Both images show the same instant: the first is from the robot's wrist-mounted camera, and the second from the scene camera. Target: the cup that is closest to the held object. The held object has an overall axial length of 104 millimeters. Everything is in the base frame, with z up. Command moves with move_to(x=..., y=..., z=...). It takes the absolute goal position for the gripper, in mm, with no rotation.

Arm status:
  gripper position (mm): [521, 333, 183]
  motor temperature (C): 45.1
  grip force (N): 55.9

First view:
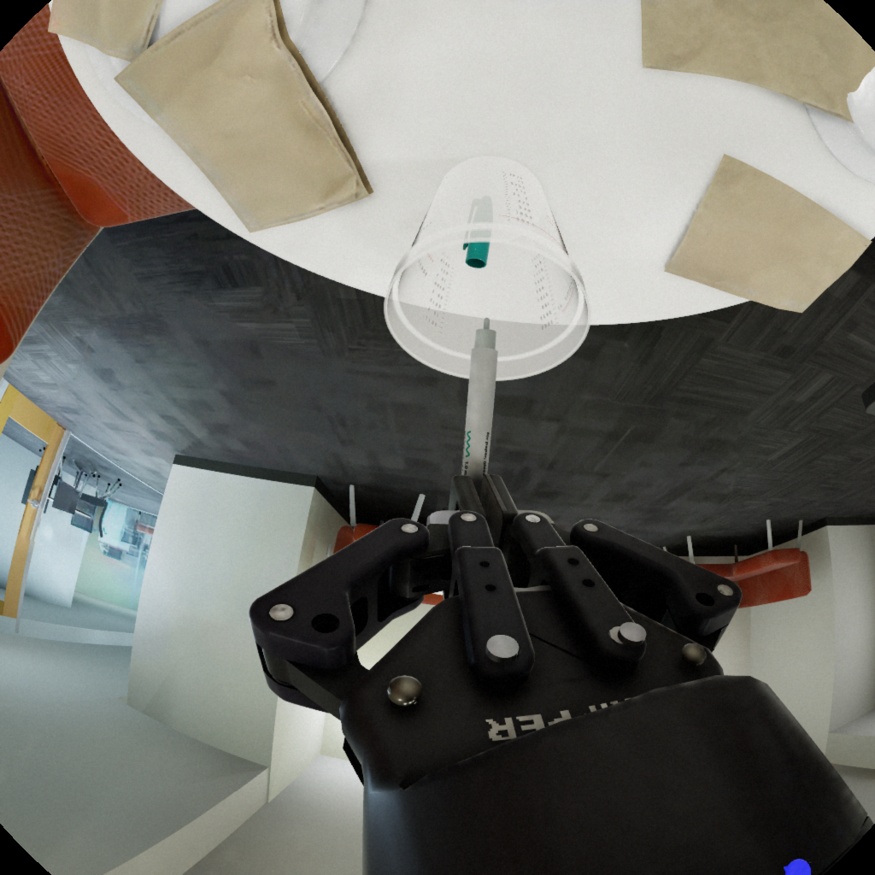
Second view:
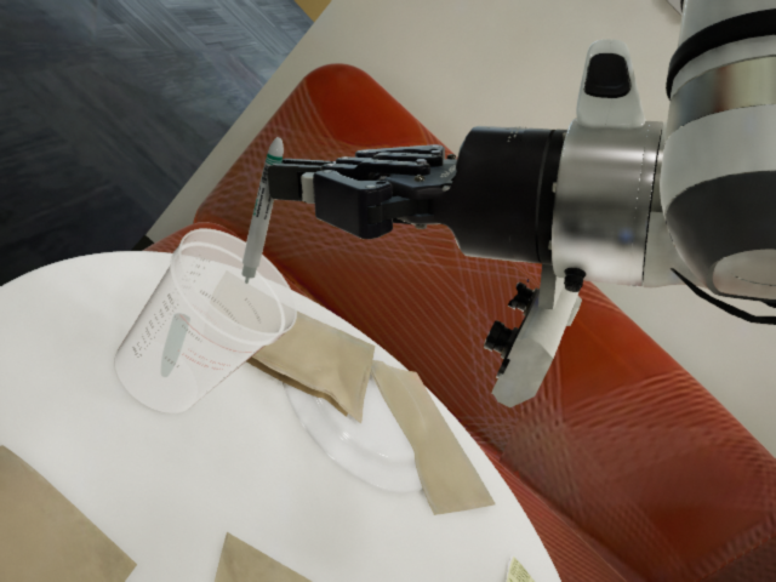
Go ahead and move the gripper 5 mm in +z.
move_to(x=521, y=333, z=188)
